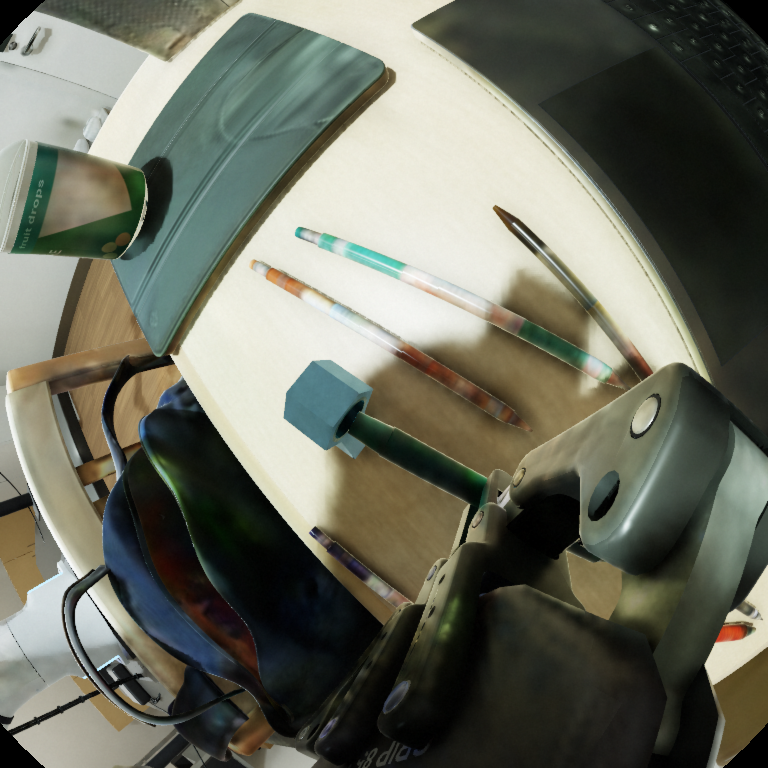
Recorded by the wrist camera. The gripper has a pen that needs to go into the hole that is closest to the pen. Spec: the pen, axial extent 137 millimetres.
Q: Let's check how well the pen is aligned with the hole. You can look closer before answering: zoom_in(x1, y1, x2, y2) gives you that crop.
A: zoom_in(300, 360, 470, 530)
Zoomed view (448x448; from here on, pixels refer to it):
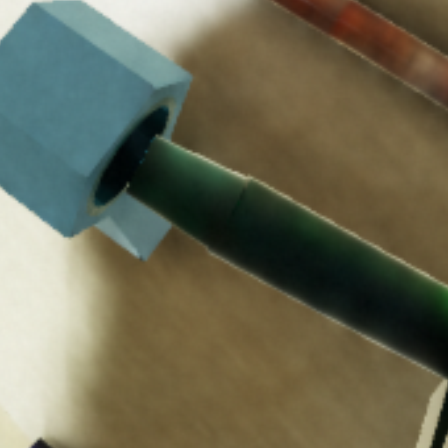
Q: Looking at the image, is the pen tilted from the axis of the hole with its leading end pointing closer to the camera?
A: Yes
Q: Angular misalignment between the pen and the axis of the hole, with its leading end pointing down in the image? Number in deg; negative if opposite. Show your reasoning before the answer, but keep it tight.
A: Leading end at x=139, y=163
30 mm back along its center line: x=330, y=270
If it were straight, that would be at x=323, y=292
The difference has a component of 21.9 px up in the image
At about 7.46 px/mm, that's 21.9 / 7.46 = 2.9 mm
Its rear end leans asin(2.9 / 30) = 6° that way, so its leading end points down in the image
Answer: 6
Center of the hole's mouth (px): x=132, y=156
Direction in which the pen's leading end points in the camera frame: [-0.87, -0.50, -0.02]
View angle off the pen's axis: 90°
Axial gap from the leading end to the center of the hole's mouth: 1.8 mm
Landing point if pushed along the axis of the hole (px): x=128, y=155
